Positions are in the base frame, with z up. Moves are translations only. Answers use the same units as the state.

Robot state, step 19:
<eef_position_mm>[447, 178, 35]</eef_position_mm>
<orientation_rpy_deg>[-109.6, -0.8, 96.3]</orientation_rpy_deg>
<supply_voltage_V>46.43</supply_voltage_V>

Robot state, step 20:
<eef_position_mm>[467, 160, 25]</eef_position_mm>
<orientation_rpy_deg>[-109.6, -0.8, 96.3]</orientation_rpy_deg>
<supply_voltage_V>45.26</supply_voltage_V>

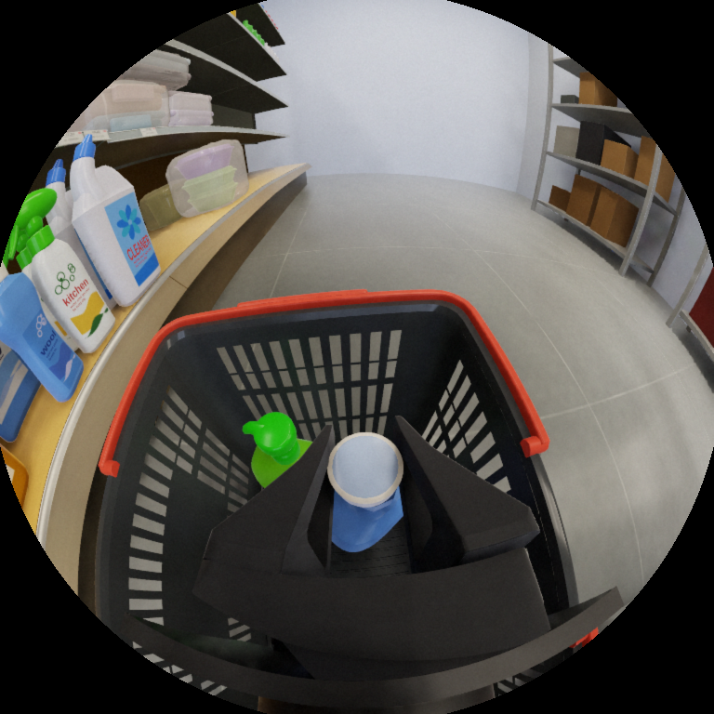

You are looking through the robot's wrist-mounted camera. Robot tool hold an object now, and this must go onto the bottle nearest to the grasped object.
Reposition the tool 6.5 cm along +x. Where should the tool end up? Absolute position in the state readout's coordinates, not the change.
[532, 160, 25]

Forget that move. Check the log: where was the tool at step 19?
[447, 178, 35]
